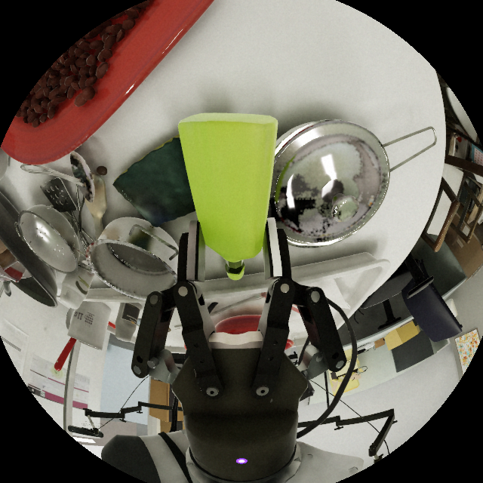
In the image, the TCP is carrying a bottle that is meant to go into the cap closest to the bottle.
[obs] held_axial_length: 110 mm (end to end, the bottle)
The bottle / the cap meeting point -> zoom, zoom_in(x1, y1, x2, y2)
zoom_in(180, 210, 280, 310)
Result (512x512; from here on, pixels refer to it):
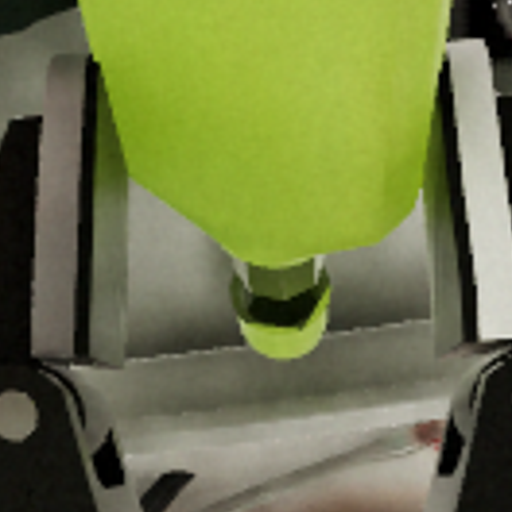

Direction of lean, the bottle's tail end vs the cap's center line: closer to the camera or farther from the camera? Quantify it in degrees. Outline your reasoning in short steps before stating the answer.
If it were straight, the bottle would be seen about 26° from end-on
It's seen about 32° from end-on
Its tail end leans 32 - 26 = 6° farther from the camera, so its leading end points closer to the camera
=> Farther, 6°

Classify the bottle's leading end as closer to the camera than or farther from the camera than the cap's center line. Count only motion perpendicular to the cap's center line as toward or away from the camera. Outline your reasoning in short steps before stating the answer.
Leading end at (279, 261), cap at (280, 288)
Gap along the axis ≈ 29.9 mm
Pushed straight in, it lands at (286, 329)
Its miss has a component of 40.8 px closer to the camera
Scale that way ≈ 4.71 px/mm
Offset = 40.8 / 4.71 = 8.7 mm
=> Closer
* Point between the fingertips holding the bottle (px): (266, 55)
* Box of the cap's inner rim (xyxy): [239, 252, 321, 326]
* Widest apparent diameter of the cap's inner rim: 82 px
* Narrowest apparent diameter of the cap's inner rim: 74 px
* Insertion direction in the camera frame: [0.01, 0.53, 0.85]
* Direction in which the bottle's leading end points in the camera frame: [0.01, 0.62, 0.79]
